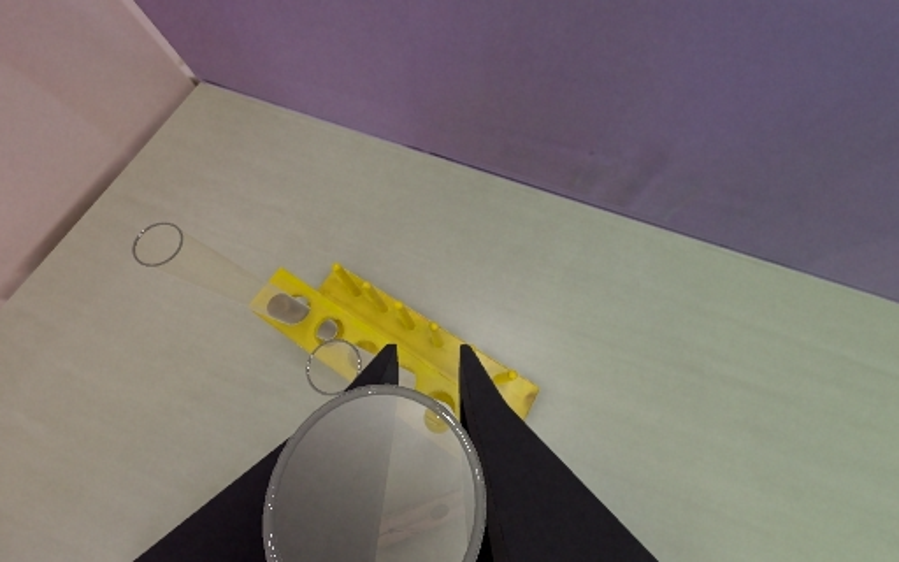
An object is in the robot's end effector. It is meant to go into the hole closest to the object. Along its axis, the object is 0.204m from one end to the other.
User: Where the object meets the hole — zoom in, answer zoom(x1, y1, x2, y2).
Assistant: zoom(350, 300, 530, 480)
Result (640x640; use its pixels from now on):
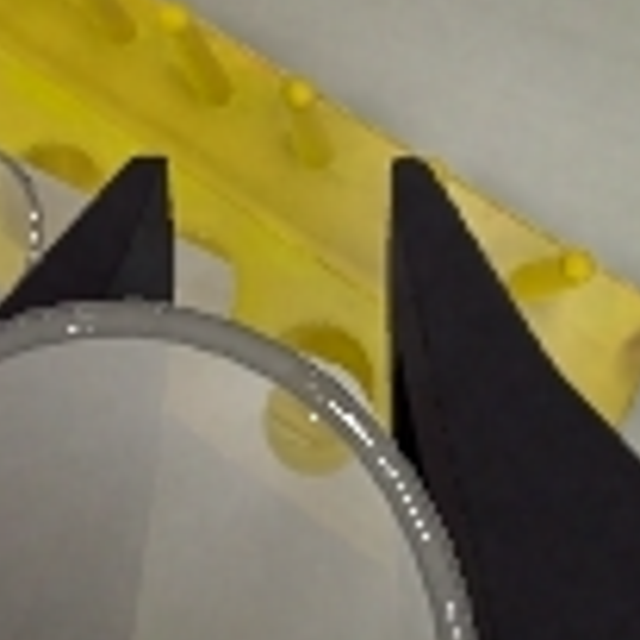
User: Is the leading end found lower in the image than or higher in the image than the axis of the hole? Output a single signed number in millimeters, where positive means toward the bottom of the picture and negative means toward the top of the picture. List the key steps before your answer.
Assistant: Leading end at (317, 416), hole at (317, 384)
Gap along the axis ≈ 3.1 mm
Pushed straight in, it lands at (318, 415)
Its miss has a component of 30.7 px toward the bottom of the picture
Scale that way ≈ 5.67 px/mm
Offset = 30.7 / 5.67 = 5.4 mm
=> 5.4
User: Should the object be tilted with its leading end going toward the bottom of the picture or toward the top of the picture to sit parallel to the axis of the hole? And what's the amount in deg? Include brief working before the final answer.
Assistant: Leading end at (317, 416)
50 mm back along its center line: (308, 428)
If it were straight, that would be at (306, 431)
The difference has a component of 3.3 px toward the top of the picture
At about 7.4 px/mm, that's 3.3 / 7.4 = 0.4 mm
Its tail end leans asin(0.4 / 50) = 0° that way
=> 0 deg
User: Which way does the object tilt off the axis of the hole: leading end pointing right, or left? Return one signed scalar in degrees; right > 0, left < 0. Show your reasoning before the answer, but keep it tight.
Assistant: Leading end at (317, 416)
50 mm back along its center line: (308, 428)
If it were straight, that would be at (306, 431)
The difference has a component of 1.4 px right
At about 6.76 px/mm, that's 1.4 / 6.76 = 0.2 mm
Its tail end leans asin(0.2 / 50) = 0° that way
=> 0
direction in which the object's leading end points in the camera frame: [0.00, 0.35, 0.94]
